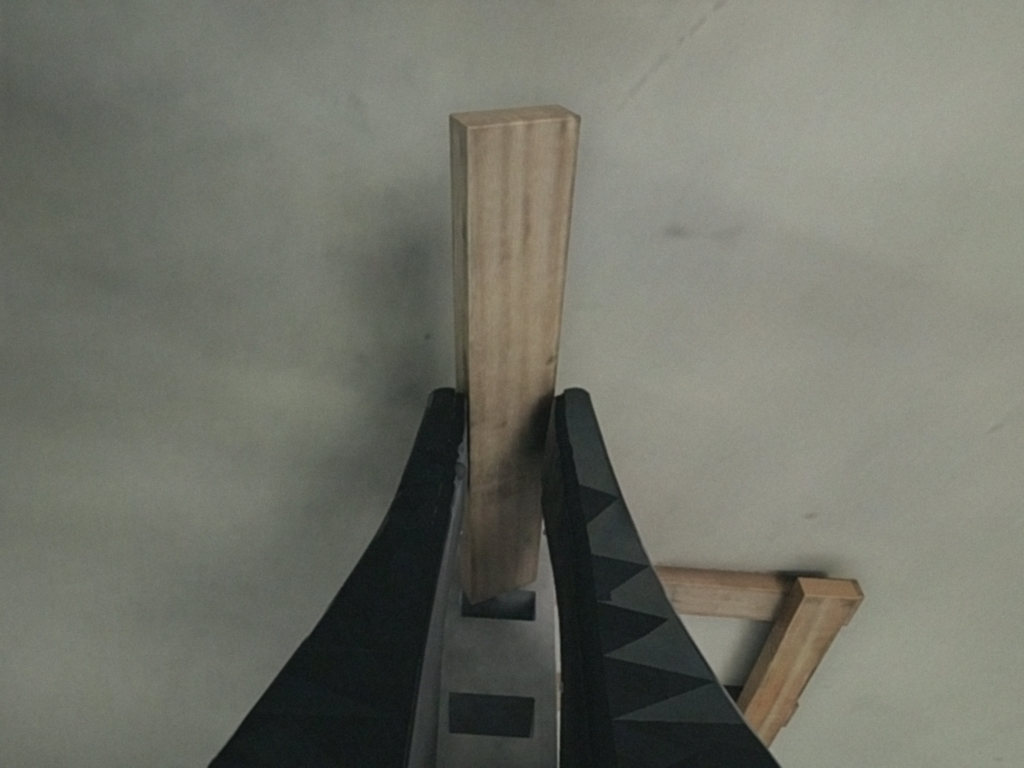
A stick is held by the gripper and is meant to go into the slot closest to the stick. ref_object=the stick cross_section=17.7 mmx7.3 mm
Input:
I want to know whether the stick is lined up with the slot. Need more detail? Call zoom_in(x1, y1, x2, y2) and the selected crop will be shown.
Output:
zoom_in(360, 350, 660, 650)
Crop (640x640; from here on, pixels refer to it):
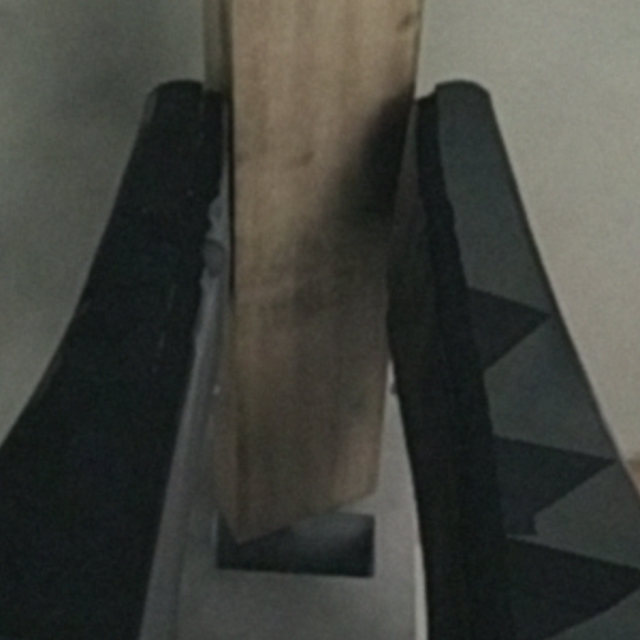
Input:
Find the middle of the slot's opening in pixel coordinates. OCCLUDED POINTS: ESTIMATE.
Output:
x=293, y=540
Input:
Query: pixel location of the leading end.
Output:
x=296, y=495
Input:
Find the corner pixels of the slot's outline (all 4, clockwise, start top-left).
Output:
x=216, y=504, x=375, y=514, x=374, y=578, x=208, y=568
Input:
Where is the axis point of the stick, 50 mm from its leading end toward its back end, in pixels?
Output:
x=308, y=168
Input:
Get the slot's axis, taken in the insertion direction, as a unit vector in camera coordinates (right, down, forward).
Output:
[-0.05, 0.81, 0.58]
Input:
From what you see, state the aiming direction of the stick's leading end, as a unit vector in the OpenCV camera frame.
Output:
[-0.04, 0.80, 0.60]
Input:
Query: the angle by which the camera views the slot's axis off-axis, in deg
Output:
35 degrees
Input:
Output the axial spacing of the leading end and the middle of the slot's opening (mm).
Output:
6.4 mm
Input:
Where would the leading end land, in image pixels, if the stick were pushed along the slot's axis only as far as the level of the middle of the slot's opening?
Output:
x=294, y=529
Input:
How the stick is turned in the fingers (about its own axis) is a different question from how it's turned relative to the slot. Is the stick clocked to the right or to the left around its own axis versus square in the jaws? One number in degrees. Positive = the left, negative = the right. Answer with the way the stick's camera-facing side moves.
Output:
-25
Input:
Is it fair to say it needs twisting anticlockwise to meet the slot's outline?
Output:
No
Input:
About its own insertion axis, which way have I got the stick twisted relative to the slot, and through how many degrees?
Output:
Counterclockwise, through 27 degrees.
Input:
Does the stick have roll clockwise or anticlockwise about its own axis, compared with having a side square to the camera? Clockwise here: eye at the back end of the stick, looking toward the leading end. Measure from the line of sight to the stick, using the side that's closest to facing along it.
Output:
Anticlockwise
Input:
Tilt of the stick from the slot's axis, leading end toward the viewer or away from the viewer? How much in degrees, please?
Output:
Away, 1 degree
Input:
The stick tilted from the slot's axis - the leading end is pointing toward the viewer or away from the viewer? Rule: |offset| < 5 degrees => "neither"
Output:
neither
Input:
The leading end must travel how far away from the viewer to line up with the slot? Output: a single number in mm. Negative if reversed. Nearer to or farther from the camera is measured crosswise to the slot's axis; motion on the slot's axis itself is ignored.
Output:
-1.6
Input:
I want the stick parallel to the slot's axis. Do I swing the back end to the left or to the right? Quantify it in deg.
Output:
Right, 1 degree
